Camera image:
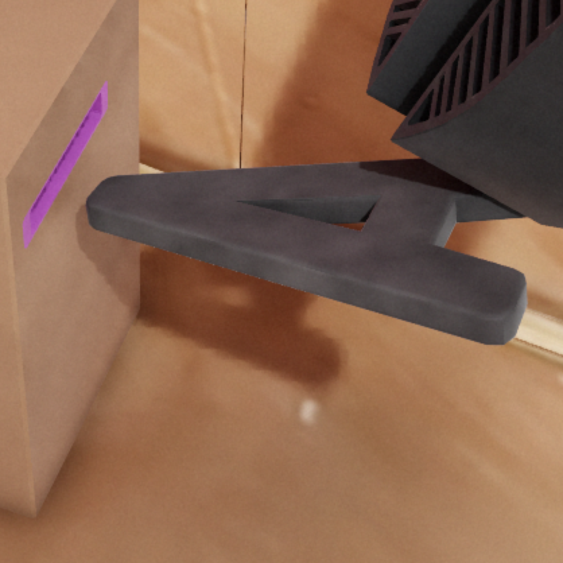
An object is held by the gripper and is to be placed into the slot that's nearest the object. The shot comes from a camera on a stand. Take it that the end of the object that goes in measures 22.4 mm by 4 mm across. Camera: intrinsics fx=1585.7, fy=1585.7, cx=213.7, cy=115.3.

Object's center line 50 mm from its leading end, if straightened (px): (471, 310)
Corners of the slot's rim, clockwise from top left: (101, 90), (102, 115), (31, 237), (29, 212)
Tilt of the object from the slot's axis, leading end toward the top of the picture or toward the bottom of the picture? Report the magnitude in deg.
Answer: Down, 10 degrees
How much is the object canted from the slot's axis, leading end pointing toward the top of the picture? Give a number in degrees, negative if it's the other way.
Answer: -10
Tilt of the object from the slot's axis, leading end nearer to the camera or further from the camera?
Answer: Further
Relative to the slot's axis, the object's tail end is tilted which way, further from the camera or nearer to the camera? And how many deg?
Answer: Nearer, 11 degrees
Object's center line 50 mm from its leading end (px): (474, 235)
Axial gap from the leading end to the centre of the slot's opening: 4 mm
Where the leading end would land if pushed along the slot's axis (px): (64, 192)
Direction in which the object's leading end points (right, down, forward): [-0.92, -0.06, 0.38]
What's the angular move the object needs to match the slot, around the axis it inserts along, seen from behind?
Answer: 15 degrees counterclockwise
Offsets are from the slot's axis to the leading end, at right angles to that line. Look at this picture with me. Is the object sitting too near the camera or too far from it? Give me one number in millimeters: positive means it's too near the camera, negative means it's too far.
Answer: -3 mm
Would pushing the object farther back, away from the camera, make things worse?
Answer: Yes
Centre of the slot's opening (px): (67, 161)
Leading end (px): (95, 201)
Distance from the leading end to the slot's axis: 5 mm
